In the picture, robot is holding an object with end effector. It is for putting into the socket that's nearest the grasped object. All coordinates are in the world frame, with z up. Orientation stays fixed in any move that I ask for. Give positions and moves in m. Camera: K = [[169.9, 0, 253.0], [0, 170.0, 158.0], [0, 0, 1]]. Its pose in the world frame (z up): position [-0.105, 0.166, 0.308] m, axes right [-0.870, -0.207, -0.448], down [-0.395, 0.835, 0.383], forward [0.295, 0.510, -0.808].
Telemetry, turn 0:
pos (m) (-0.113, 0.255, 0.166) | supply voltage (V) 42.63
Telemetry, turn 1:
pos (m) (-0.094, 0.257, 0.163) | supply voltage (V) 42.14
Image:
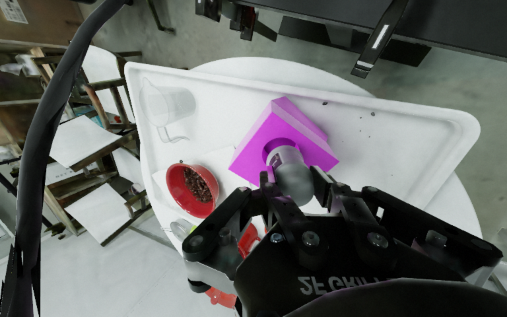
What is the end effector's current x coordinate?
-0.094 m
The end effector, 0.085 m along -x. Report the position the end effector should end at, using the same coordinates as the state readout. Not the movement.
(-0.179, 0.257, 0.163)
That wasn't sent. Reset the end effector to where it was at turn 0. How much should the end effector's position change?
(-0.019, -0.002, 0.003)
